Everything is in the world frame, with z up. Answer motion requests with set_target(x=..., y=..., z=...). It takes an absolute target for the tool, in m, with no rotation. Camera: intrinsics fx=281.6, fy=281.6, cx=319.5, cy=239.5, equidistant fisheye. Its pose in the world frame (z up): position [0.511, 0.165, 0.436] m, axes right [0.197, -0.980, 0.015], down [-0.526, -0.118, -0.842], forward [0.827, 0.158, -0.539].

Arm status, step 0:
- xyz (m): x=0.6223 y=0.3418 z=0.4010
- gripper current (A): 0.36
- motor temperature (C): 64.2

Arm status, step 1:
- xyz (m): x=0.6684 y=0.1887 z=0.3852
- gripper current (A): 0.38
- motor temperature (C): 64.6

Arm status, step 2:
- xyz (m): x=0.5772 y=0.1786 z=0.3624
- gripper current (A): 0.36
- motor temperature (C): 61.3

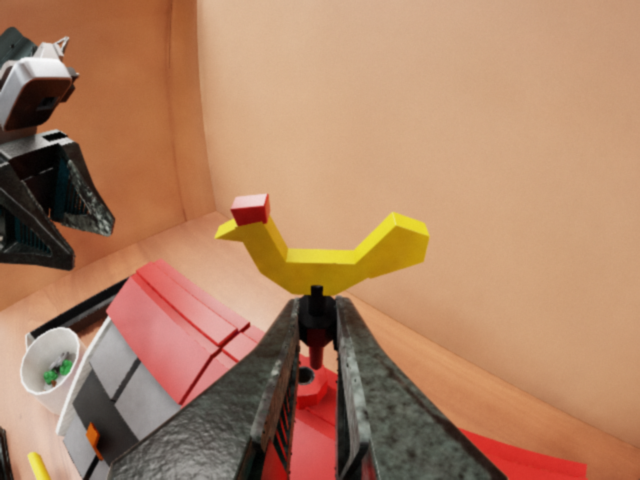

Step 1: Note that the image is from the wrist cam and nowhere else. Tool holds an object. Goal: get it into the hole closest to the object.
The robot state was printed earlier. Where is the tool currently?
x=0.5772 y=0.1786 z=0.3624

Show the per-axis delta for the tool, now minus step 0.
x=-0.0451 y=-0.1632 z=-0.0386

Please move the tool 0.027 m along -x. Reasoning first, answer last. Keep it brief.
Now at x=0.5772 y=0.1786 z=0.3624
Move by x=-0.0270 y=0.0000 z=0.0000
x: 0.5772 - 0.0270 = 0.5502
y: 0.1786 + 0.0000 = 0.1786
z: 0.3624 + 0.0000 = 0.3624
Final answer: set_target(x=0.5502, y=0.1786, z=0.3624)
